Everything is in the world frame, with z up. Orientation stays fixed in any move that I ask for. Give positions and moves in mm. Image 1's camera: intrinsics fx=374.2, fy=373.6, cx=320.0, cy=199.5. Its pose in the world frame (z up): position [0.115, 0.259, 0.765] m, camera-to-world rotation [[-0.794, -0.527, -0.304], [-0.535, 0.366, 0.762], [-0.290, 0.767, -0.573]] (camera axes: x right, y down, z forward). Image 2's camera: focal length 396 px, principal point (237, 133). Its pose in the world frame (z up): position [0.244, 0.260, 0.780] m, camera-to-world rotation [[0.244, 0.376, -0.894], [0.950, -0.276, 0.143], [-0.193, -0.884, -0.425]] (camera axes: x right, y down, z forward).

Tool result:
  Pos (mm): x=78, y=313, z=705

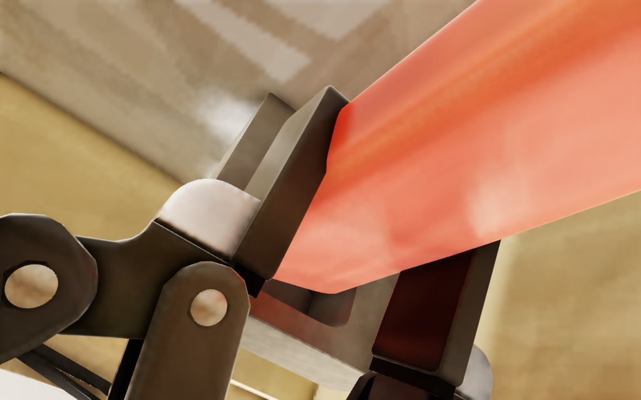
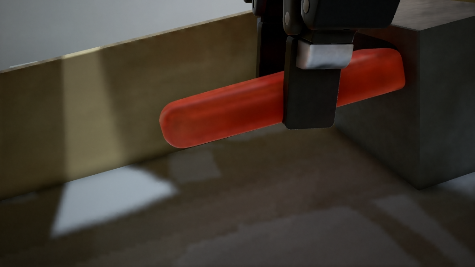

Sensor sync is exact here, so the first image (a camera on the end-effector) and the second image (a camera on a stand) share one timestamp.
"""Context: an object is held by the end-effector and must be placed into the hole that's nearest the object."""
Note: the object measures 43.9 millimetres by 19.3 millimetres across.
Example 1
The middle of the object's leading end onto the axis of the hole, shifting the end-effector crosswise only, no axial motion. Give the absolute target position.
x=73, y=313, z=709
